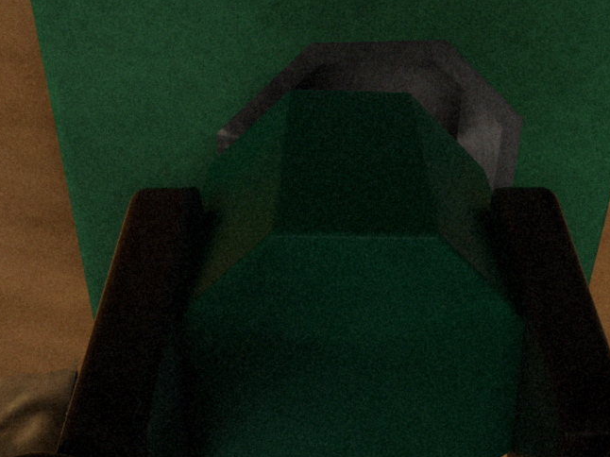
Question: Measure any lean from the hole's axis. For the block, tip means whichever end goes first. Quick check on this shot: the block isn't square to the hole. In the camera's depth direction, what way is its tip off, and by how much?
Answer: Away from the camera, 9°

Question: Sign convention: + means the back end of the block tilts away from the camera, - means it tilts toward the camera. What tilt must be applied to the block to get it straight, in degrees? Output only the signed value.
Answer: +9

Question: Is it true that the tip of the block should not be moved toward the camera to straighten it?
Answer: No

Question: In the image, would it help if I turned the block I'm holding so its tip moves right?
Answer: No

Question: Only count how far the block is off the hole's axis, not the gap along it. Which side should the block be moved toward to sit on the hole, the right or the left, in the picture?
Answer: right

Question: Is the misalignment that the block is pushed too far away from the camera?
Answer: No

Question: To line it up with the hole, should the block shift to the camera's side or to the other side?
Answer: the other side

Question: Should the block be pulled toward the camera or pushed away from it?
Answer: pushed
